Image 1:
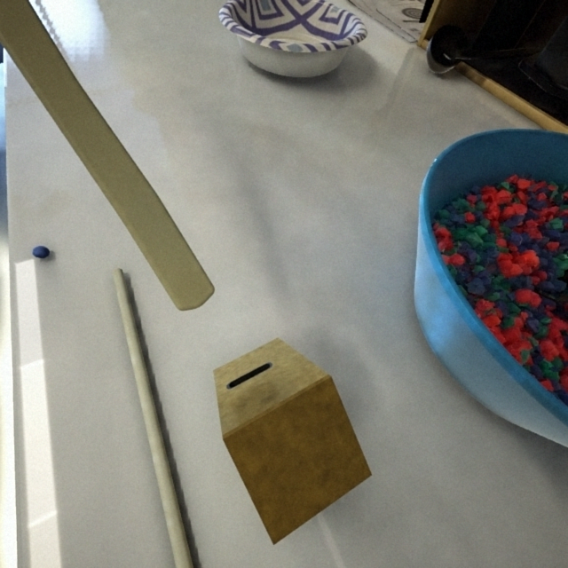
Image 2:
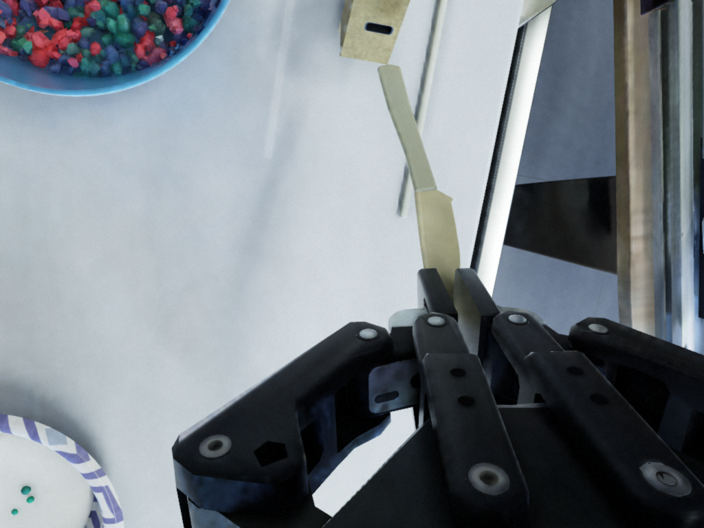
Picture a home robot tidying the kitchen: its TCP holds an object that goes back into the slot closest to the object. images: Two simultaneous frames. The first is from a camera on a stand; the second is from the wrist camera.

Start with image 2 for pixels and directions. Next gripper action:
Tilt the object's back end 7.2 deg left and 7.5 deg away from the camera, pivoting on its leading end. Turn it 8.0 deg clockwise, as seen from its back end. Move the object 4 mm left and 1 mm toward the camera. Then push it straight in.
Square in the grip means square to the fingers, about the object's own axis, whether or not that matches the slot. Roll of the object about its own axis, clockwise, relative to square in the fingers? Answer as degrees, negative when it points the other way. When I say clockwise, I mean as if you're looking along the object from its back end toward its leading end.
3.9
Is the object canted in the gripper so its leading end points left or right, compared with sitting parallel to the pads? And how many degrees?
Left, 5.2 deg
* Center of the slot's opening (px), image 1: (249, 375)
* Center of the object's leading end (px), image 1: (201, 305)
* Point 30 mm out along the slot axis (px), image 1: (209, 285)
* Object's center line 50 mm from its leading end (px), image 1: (97, 128)
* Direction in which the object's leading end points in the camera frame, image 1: [0.41, 0.87, 0.30]
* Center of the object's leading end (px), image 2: (388, 66)
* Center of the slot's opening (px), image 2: (378, 28)
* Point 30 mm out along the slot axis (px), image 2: (379, 71)
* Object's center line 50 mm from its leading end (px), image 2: (404, 136)
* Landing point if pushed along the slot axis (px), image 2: (387, 30)
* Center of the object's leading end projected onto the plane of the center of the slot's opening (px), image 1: (236, 382)
